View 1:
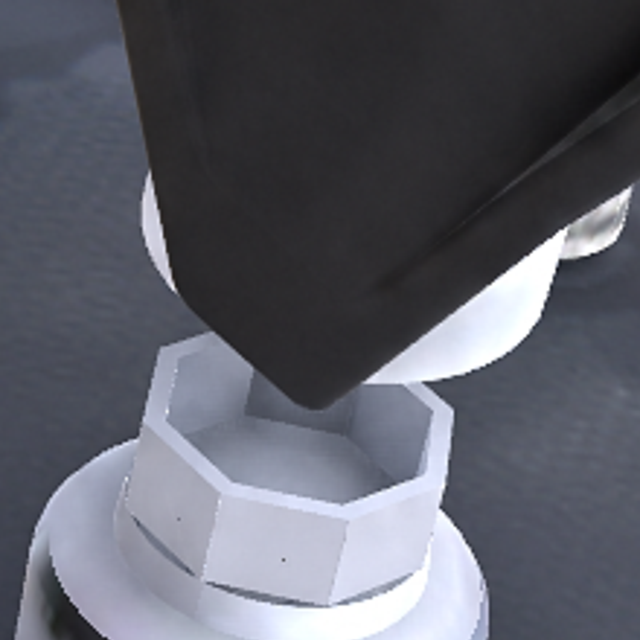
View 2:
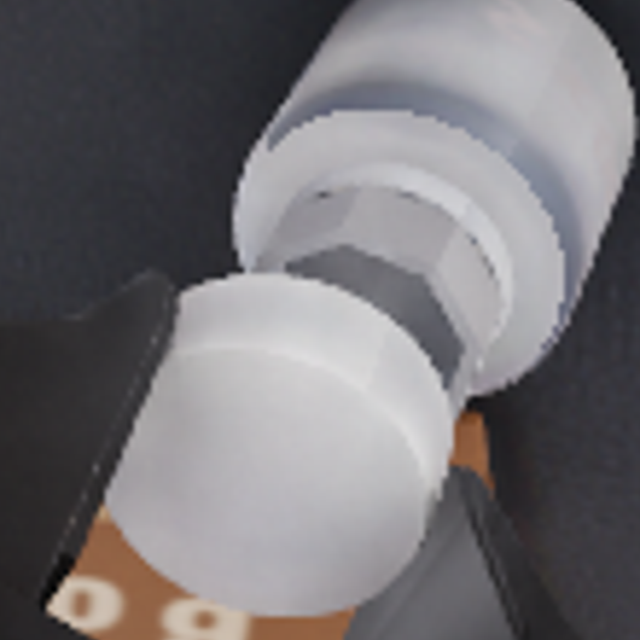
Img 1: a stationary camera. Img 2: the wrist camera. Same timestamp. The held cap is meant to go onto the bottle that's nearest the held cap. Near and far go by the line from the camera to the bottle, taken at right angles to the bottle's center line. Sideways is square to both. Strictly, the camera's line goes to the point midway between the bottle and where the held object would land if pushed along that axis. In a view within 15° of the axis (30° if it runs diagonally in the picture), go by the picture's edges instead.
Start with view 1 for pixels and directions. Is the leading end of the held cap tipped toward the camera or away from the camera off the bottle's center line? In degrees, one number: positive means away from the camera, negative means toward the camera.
6
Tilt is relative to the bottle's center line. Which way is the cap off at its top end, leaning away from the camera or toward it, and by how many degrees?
Toward the camera, 6°
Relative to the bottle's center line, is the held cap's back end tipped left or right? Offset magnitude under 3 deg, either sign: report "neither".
neither
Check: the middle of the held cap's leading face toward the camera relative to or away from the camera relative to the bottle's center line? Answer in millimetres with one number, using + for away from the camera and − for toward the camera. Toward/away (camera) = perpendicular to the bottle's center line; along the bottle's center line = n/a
2.2
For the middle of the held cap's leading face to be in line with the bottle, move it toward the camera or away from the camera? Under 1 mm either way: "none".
toward
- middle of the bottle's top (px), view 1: (302, 415)
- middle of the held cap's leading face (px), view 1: (343, 259)
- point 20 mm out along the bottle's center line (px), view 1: (359, 170)
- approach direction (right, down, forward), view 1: [-0.25, 0.80, 0.54]
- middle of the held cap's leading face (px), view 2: (289, 404)
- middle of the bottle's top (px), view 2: (356, 339)
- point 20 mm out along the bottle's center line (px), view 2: (280, 480)
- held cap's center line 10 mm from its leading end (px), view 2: (261, 481)
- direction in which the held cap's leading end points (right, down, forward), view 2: [0.25, -0.60, 0.76]
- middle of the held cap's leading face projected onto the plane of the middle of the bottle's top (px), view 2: (333, 326)
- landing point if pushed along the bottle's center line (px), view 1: (310, 397)
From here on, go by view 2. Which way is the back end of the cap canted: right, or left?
It's canted right.
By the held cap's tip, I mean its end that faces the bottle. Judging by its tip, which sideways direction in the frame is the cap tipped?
Left
